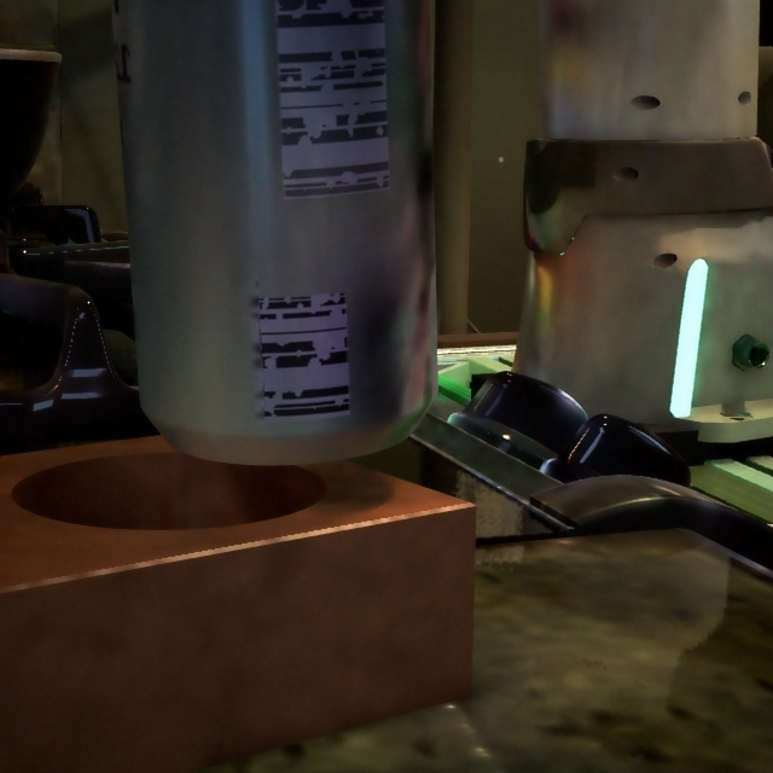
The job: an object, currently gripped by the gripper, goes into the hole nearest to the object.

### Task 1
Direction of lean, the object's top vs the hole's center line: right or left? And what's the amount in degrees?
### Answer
3.0° left
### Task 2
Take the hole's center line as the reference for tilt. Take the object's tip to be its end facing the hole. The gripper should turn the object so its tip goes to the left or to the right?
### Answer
So the tip goes to the left.
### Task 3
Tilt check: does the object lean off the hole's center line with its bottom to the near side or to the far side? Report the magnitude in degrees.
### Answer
4.1° to the far side
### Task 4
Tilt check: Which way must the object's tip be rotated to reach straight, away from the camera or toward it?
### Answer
The tip must be rotated 4.1° toward the camera.
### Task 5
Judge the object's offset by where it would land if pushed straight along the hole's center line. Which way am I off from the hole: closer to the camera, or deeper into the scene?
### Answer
Deeper into the scene.
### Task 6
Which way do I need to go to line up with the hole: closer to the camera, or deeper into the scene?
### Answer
Closer to the camera.
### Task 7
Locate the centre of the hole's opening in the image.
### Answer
(171,487)
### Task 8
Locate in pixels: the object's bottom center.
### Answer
(291,427)
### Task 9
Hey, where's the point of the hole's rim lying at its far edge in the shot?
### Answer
(176,452)
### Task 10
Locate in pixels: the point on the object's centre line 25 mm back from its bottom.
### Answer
(285,301)
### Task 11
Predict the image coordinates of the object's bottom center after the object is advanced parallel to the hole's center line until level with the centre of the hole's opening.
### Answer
(291,478)
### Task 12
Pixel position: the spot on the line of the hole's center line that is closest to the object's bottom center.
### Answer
(171,435)
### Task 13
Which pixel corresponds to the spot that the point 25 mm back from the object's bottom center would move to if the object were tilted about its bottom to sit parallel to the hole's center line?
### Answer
(292,299)
